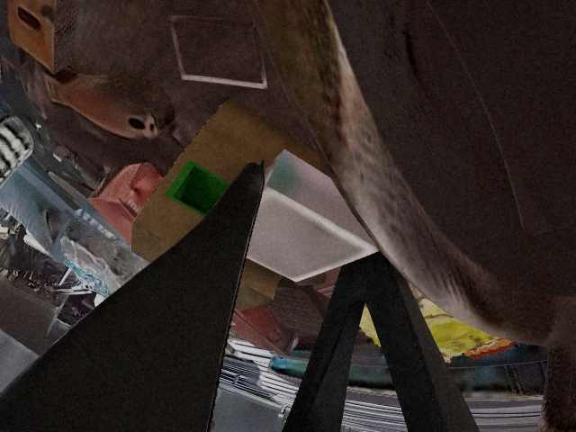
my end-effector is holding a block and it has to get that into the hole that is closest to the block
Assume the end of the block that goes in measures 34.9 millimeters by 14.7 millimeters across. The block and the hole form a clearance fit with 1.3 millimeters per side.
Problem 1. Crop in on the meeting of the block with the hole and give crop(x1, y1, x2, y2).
crop(110, 90, 400, 380)
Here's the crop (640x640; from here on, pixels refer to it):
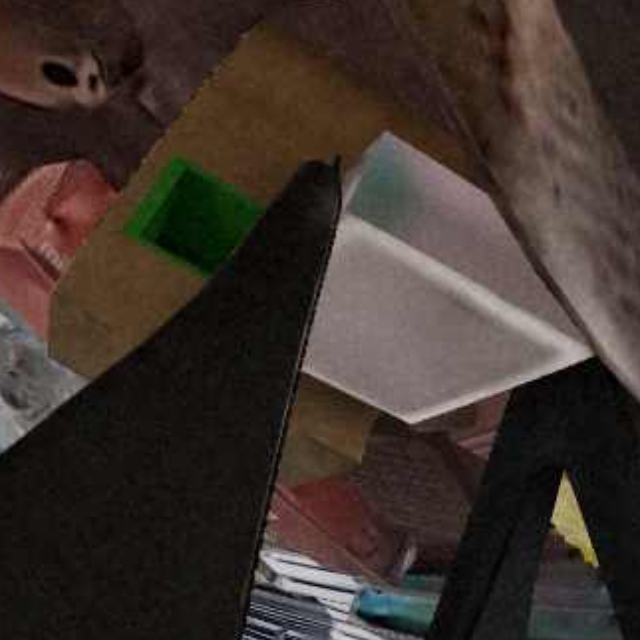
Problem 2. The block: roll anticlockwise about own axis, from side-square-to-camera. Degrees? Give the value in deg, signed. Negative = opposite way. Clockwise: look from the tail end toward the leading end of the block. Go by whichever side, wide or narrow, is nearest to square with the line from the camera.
30
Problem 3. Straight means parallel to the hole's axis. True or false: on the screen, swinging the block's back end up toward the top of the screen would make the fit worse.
False
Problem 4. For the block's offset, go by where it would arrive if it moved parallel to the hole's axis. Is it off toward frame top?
No
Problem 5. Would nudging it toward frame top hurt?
No
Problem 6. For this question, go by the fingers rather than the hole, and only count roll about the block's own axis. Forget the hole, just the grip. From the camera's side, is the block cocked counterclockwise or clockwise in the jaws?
clockwise
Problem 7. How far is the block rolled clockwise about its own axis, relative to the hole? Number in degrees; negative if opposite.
1
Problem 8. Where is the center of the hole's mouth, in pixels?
(253, 253)
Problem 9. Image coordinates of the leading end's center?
(335, 349)
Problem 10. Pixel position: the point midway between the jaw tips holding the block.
(445, 275)
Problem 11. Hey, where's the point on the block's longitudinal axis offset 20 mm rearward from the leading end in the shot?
(394, 311)
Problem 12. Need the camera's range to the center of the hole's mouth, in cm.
11.8 cm
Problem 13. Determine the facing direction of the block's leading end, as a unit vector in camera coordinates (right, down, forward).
[-0.49, 0.36, 0.79]
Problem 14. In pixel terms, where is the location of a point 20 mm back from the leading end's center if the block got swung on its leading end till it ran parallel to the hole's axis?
(392, 307)
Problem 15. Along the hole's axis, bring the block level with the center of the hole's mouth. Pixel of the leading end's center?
(321, 359)
